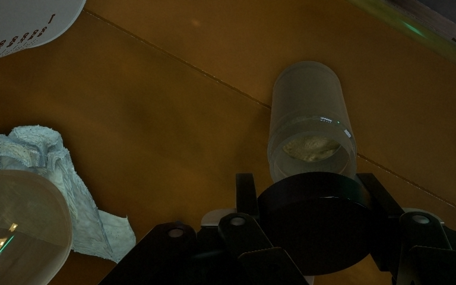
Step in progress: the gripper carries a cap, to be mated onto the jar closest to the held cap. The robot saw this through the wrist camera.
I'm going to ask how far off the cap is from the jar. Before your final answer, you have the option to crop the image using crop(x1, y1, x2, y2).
crop(176, 5, 456, 285)
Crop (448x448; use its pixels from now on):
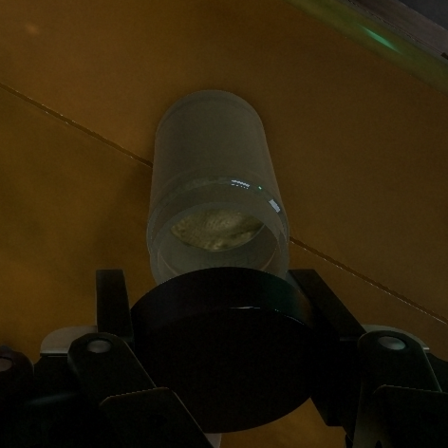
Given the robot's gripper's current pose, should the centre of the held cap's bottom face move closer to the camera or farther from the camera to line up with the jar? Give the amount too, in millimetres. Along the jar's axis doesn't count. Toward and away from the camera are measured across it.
farther, 4.3 mm
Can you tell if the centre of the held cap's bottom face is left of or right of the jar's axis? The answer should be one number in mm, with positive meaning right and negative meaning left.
-2.1
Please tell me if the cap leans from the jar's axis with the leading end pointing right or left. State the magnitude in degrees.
left, 6°
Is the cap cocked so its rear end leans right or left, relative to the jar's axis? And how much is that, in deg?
right, 6°
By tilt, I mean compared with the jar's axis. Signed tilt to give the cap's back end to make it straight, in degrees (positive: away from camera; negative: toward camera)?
-10°
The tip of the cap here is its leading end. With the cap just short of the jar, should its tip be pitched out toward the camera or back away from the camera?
Back away from the camera
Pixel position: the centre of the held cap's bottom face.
(215, 335)
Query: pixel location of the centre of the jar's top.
(218, 261)
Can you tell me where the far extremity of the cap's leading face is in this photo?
(218, 392)
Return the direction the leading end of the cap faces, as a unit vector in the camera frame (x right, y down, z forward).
[0.00, -0.63, 0.77]
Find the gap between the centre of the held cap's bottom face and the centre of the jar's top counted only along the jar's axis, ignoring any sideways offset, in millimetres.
36.7 mm
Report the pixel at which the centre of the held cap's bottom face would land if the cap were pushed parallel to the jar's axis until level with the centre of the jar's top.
(209, 249)
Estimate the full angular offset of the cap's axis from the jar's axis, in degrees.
11°
